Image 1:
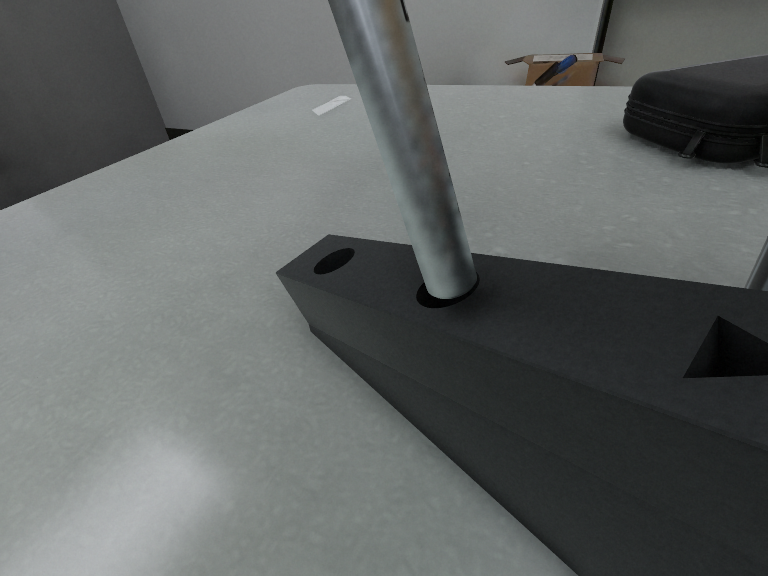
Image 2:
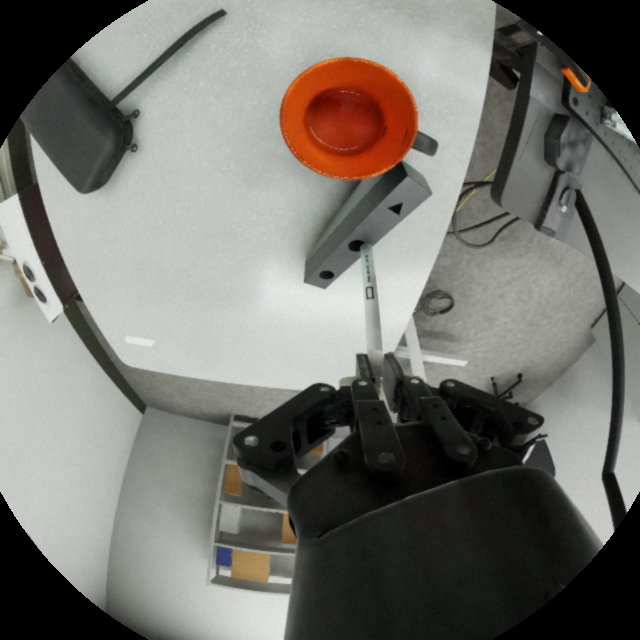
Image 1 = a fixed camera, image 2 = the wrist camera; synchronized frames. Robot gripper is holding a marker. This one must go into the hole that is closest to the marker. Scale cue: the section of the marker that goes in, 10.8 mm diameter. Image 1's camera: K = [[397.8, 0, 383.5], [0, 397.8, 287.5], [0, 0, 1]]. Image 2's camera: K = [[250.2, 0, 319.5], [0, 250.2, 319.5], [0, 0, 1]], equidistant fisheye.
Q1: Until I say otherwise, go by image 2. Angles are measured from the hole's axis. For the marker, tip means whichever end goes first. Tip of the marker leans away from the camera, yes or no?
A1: Yes

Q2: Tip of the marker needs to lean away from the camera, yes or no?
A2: No

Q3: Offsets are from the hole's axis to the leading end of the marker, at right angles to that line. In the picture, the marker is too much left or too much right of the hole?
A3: Too much right

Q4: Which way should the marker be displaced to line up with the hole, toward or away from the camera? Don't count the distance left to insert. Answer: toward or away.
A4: away
